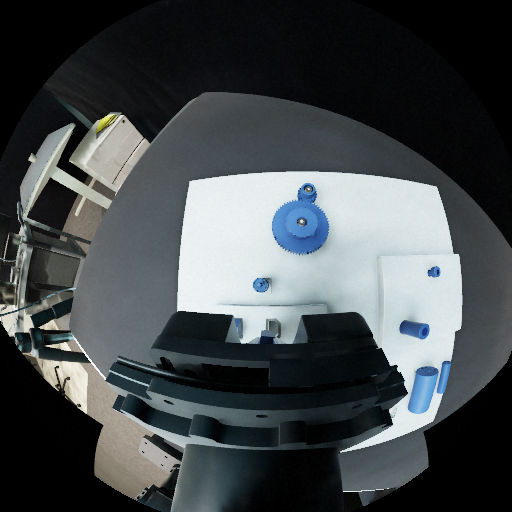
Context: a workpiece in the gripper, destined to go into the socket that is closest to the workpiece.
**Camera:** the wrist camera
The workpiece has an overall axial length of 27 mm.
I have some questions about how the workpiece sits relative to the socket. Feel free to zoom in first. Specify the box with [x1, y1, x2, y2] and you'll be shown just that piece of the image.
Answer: [230, 290, 330, 390]
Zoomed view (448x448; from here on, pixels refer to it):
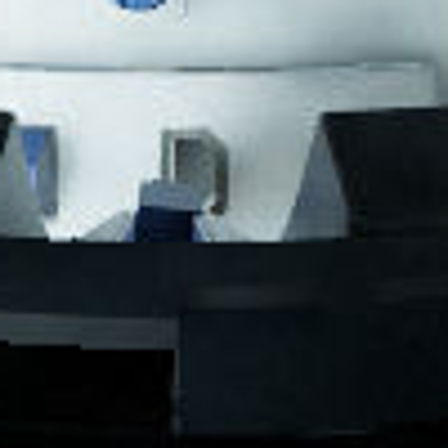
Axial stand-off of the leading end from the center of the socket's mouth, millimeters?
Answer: Hard to tell from nearly end-on: about 0 to 17 mm. A side view would settle it.
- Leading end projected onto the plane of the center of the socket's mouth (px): x=168, y=204
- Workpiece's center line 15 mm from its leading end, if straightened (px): x=158, y=235
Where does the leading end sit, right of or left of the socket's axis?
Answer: Left
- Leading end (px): x=164, y=216
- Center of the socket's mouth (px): x=193, y=179
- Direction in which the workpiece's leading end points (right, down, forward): [0.06, 0.12, 0.99]
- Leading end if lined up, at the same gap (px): x=191, y=190
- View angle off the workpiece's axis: 18°
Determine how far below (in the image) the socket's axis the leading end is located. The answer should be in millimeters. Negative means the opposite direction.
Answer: 6.0
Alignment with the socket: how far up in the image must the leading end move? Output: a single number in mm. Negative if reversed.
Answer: 6.0
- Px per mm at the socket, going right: 4.5
